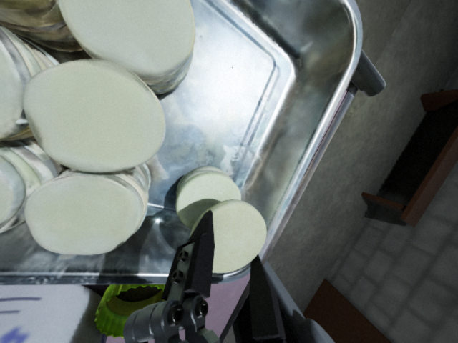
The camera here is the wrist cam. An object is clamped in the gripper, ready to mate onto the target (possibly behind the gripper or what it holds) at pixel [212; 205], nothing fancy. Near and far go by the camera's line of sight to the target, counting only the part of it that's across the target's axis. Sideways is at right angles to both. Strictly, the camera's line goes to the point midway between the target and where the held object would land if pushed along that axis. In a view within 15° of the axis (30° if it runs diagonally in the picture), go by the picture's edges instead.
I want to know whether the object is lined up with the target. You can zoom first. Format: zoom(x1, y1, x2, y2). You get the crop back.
zoom(150, 150, 280, 280)
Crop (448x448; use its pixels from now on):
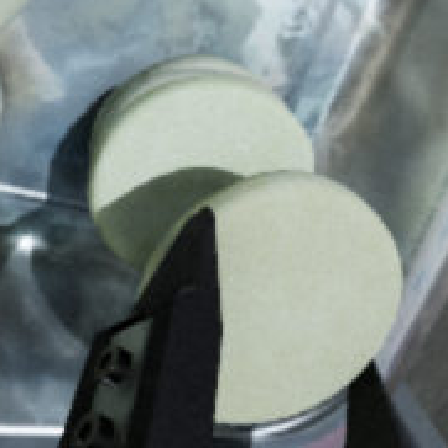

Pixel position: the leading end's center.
(274, 290)

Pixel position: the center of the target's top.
(213, 189)

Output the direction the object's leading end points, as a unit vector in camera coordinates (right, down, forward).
[-0.34, -0.26, 0.90]

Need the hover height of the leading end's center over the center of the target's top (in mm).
35.2

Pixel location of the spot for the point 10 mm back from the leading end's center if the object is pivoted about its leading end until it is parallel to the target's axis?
(287, 315)

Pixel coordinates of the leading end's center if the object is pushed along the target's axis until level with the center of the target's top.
(238, 224)

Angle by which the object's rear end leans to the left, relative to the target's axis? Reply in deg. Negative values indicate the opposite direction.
1

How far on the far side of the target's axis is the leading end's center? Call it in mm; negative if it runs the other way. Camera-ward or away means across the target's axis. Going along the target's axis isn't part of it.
17.2
